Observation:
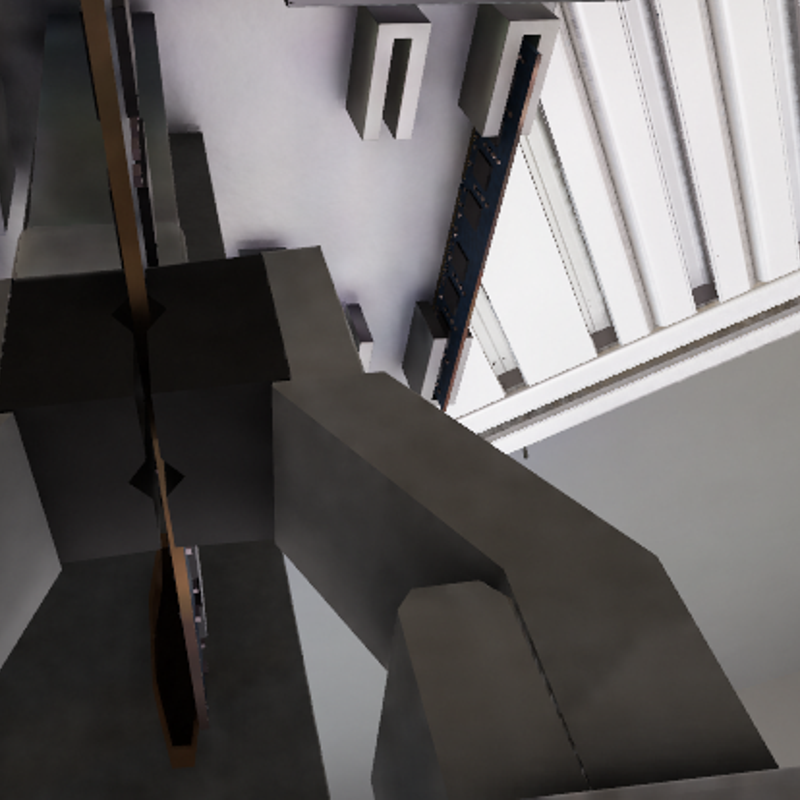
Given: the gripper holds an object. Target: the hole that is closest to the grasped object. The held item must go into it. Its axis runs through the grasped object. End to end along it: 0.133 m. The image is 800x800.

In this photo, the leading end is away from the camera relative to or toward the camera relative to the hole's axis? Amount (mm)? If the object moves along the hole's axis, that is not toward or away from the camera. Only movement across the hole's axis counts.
Toward, 1 mm
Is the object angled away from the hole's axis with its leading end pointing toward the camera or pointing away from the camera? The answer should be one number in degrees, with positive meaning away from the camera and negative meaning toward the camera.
2.7
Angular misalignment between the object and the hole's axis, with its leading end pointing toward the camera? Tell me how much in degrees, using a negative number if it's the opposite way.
-2.7
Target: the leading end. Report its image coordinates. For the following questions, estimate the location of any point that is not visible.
[195, 628]
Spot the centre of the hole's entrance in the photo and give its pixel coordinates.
[175, 636]
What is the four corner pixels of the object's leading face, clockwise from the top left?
[184, 543], [192, 542], [209, 729], [200, 730]
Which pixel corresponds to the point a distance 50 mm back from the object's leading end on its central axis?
[163, 398]
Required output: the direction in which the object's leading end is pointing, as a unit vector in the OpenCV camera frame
[0.07, 0.74, 0.67]
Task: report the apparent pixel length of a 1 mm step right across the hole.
6.5
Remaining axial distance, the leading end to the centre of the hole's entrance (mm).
4 mm
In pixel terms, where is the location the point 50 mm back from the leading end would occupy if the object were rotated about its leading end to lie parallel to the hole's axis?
[200, 382]
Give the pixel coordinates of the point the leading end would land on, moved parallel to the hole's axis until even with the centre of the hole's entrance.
[195, 643]
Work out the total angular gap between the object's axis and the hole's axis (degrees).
5.4°
